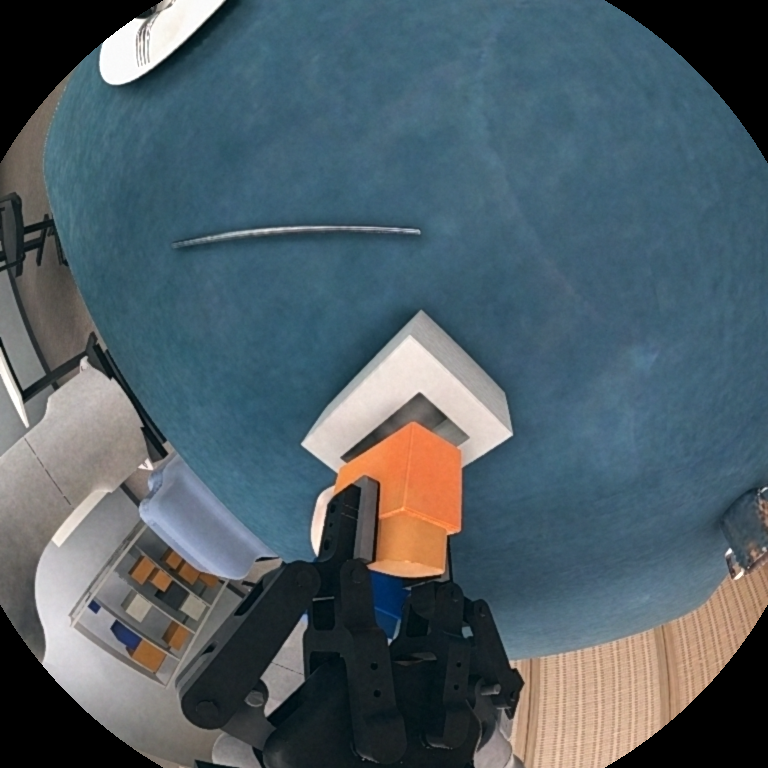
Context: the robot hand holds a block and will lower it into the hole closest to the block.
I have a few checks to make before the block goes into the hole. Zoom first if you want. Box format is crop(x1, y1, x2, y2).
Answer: crop(290, 340, 570, 620)
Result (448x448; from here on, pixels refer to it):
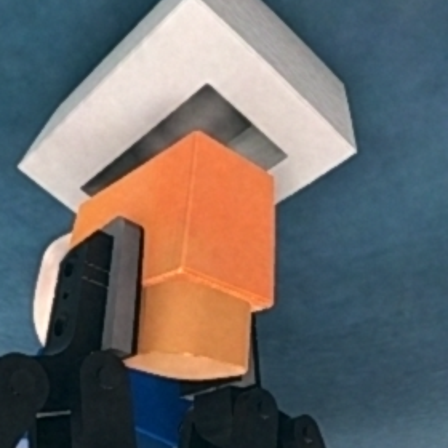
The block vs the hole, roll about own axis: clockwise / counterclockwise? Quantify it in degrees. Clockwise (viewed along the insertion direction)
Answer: Counterclockwise, 0.4°
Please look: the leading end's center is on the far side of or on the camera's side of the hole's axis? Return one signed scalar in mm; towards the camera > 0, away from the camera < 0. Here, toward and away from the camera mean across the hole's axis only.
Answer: 0
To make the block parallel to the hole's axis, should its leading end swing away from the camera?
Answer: Yes
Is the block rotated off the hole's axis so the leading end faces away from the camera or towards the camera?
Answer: Towards
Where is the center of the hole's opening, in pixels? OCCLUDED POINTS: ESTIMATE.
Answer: x=175, y=175
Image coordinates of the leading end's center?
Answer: x=168, y=194
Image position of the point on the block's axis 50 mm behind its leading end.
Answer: x=145, y=348
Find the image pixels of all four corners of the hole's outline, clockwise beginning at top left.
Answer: x=79, y=188, x=207, y=82, x=289, y=156, x=151, y=243
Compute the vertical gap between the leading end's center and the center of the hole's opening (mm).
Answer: 10 mm
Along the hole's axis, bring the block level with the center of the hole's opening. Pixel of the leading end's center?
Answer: x=174, y=174
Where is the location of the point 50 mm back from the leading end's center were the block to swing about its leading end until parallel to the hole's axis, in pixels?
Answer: x=126, y=328
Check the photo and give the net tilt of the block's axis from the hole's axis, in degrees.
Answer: 15.3°
